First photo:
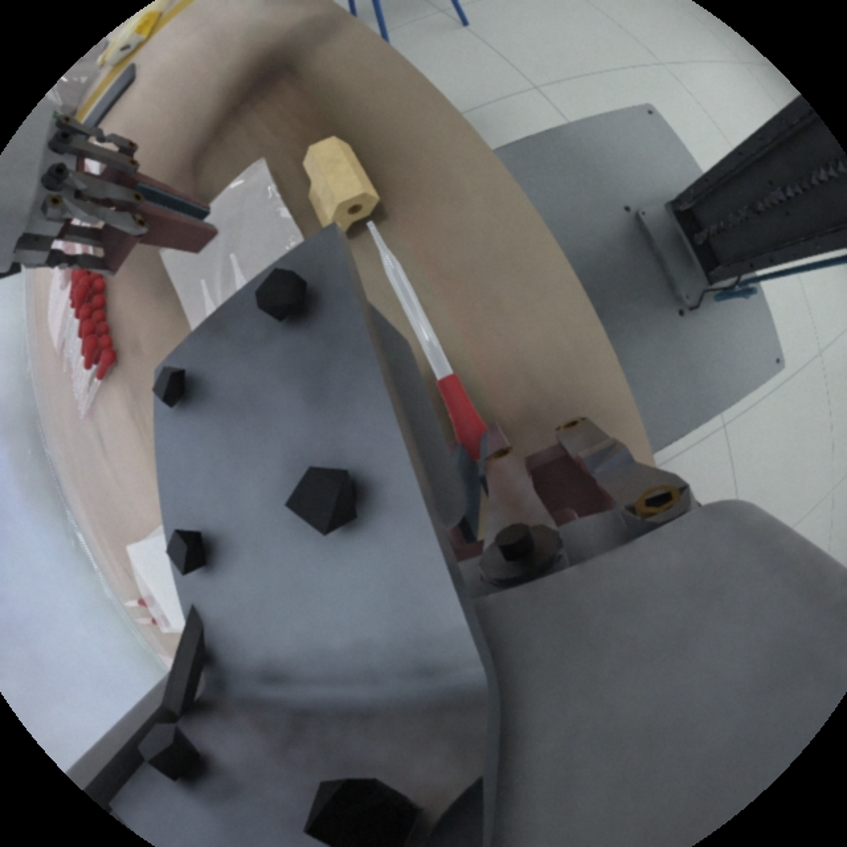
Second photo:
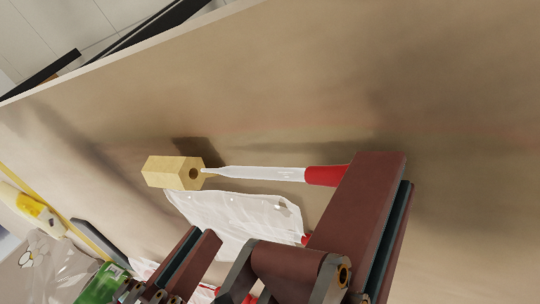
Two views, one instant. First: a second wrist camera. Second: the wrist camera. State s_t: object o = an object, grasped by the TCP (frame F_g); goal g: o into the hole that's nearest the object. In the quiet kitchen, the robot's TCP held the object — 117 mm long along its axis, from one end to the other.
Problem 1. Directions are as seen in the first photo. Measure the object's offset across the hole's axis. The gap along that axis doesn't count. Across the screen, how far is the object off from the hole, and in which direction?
3.1 mm to the right
